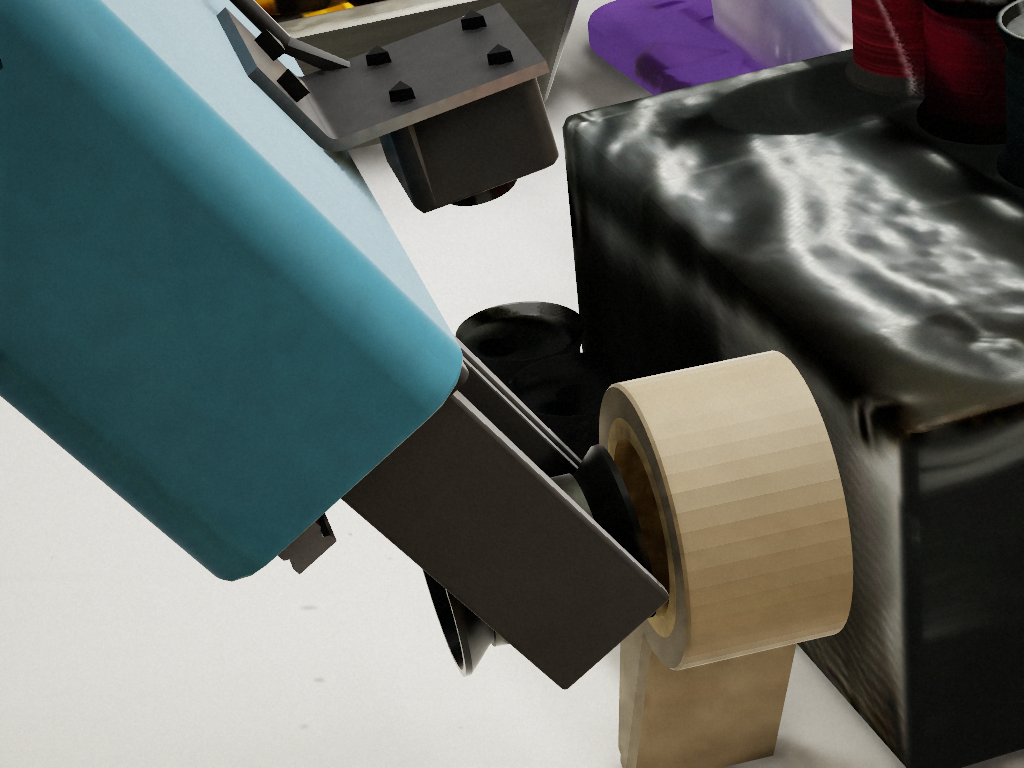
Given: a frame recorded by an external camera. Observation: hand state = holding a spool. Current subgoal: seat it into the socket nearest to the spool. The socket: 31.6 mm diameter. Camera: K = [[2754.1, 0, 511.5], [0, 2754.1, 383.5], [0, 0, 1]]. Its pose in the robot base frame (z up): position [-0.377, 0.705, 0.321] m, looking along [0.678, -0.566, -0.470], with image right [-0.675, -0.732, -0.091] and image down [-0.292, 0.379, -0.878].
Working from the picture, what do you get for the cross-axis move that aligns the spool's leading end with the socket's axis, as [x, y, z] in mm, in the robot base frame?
[2.6, -1.4, -2.0]

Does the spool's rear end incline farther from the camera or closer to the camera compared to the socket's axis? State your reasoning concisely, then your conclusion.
If it were straight, the spool would be seen about 78° from end-on
It's seen about 81° from end-on
Its rear end leans 81 - 78 = 3° farther from the camera, so its leading end points closer to the camera
=> farther

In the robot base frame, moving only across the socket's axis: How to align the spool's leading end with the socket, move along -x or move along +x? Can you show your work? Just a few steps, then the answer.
Move down in the image ≈ 0.1 mm, along [-0.47, 0.25, -0.85]
Move farther from the camera ≈ 3.6 mm, along [0.75, -0.39, -0.53]
x: 0.1 × -0.47 + 3.6 × 0.75 = 2.7 mm
=> +x

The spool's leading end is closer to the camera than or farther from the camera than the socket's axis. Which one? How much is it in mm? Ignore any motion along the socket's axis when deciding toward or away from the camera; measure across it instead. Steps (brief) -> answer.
Leading end at (625, 530), socket at (641, 527)
Gap along the axis ≈ 3.6 mm
Pushed straight in, it lands at (645, 525)
Its miss has a component of 4.6 px closer to the camera
Scale that way ≈ 1.28 px/mm
Offset = 4.6 / 1.28 = 3.6 mm
=> closer, 3.6 mm

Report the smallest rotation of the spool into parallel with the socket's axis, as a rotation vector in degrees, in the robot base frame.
[5, -3, 0]

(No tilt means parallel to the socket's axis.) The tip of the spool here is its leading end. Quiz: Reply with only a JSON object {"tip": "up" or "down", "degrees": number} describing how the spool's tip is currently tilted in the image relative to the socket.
{"tip": "up", "degrees": 5}

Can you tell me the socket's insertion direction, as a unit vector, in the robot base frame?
[-0.47, -0.88, 0.00]
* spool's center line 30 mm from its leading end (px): (459, 582)
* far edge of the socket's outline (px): (622, 531)
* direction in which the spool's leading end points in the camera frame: [0.95, -0.29, 0.14]
